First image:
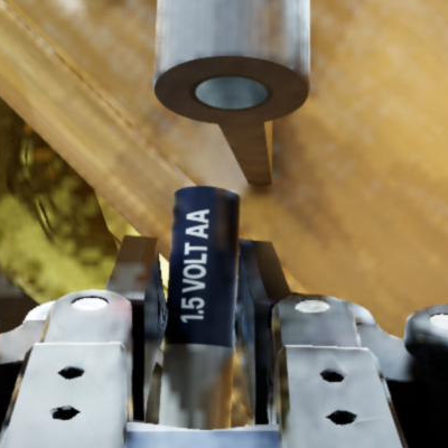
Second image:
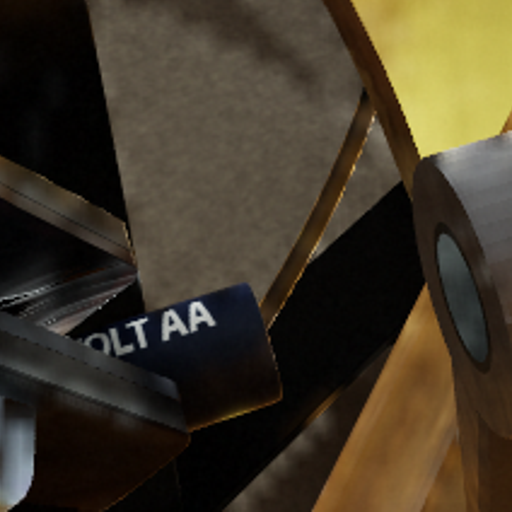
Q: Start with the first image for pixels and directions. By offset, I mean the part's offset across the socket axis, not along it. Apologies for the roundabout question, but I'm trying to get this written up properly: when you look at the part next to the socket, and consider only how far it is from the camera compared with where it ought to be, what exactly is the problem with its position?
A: It's too far from the camera
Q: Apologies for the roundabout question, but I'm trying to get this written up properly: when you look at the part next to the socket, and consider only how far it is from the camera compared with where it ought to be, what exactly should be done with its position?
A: Move it closer to the camera
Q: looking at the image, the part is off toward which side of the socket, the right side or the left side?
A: the left side
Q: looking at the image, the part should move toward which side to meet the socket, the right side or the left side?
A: the right side
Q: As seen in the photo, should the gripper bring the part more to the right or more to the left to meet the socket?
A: It should bring it more to the right.
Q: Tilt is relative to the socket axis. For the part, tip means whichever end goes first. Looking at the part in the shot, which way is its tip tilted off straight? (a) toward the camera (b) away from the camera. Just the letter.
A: a
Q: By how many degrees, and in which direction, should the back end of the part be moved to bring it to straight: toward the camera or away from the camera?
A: 2.8°, toward the camera
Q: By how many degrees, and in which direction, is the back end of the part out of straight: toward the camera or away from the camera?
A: 2.8°, away from the camera
